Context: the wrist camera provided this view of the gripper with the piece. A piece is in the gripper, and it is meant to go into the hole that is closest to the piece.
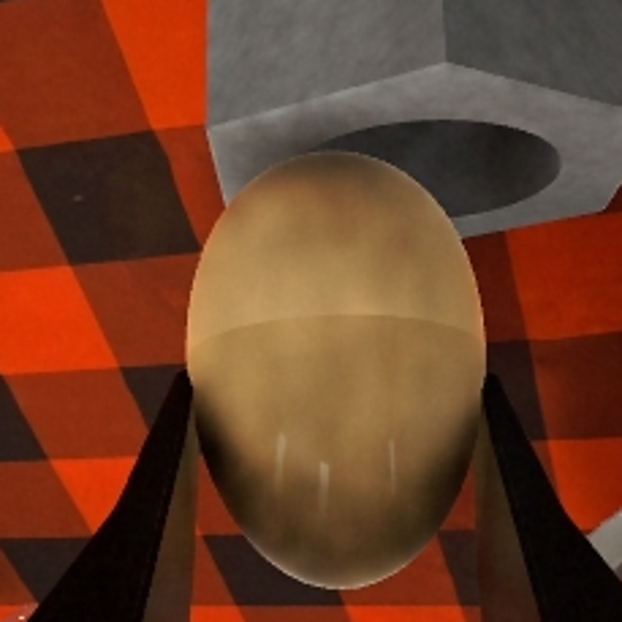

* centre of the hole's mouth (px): (424, 175)
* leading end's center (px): (329, 159)
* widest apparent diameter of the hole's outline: 272 px
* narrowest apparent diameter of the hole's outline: 99 px
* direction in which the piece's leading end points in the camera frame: [-0.03, -0.94, 0.35]
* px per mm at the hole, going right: 5.9
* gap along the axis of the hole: 1.6 mm
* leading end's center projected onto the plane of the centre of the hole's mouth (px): (329, 150)
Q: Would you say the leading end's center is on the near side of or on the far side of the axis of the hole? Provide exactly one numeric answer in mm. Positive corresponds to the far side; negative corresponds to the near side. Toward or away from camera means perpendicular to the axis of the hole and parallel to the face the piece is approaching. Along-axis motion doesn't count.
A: -12.8
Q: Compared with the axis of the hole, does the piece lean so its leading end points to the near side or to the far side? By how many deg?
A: near side, 1°
